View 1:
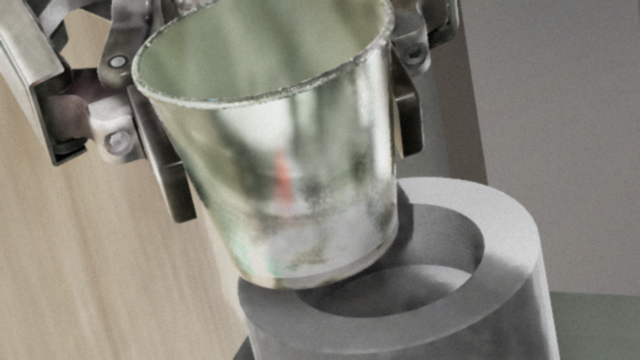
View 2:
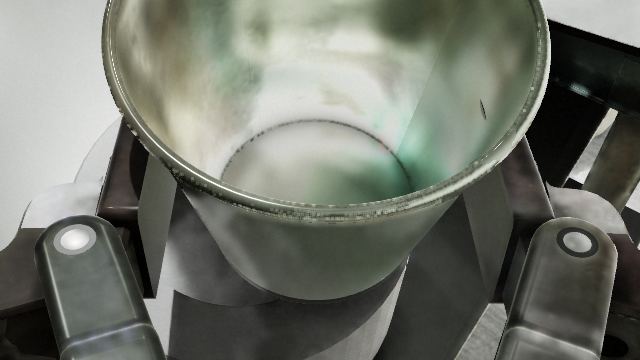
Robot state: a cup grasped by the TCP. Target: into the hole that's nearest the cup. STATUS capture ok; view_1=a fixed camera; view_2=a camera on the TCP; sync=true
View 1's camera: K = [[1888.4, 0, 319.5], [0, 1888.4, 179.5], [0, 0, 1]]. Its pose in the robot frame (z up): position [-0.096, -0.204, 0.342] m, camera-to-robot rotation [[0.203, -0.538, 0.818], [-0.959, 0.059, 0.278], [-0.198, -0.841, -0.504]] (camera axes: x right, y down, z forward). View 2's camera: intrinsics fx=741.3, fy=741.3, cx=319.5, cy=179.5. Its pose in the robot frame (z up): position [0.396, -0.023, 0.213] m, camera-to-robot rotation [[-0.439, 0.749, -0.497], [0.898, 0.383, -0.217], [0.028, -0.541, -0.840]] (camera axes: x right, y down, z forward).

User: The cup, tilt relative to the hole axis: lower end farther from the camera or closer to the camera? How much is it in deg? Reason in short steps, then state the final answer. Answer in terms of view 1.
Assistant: If it were straight, the cup would be seen about 58° from end-on
It's seen about 60° from end-on
Its top leans 60 - 58 = 2° farther from the camera, so its lower end points closer to the camera
=> 2° closer
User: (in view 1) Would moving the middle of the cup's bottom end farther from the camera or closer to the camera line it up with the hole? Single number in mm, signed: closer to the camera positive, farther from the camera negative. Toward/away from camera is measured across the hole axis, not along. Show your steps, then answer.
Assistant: View 1: lower end at [315, 244], hole at [386, 258]
View 2: lower end at [315, 209], hole at [242, 200]
Let g be the gap along the axis, d the offset away from view 1's camera, and s the offset to the right in view 1
s ≈ -18.1 mm
In view 1 it looks 7.7 mm out along the axis: 0.84 g + 0.54 d + 0.01 s = 7.7
In view 2 it looks -4.0 mm out along the axis: 0.52 g - 0.82 d + 0.24 s = -4.0
Solving: g = 6.9 mm, d = 3.9 mm
=> 3.9
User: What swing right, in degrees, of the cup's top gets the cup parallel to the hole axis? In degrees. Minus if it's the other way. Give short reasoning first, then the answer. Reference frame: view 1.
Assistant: Lower end at [315, 244]
50 mm back along its center line: [274, 83]
If it were straight, that would be at [277, 86]
The difference has a component of 2.3 px left
At about 3.83 px/mm, that's 2.3 / 3.83 = 0.6 mm
Its top leans asin(0.6 / 50) = 1° that way, so its lower end points right
=> 1
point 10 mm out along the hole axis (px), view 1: [379, 228]
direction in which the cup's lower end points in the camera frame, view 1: [0.21, 0.86, 0.47]
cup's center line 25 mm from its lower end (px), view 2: [318, 151]
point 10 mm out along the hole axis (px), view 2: [240, 178]
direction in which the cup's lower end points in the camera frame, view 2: [-0.03, 0.50, 0.86]
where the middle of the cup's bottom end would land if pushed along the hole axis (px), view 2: [314, 224]
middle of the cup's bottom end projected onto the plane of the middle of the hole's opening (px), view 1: [320, 265]
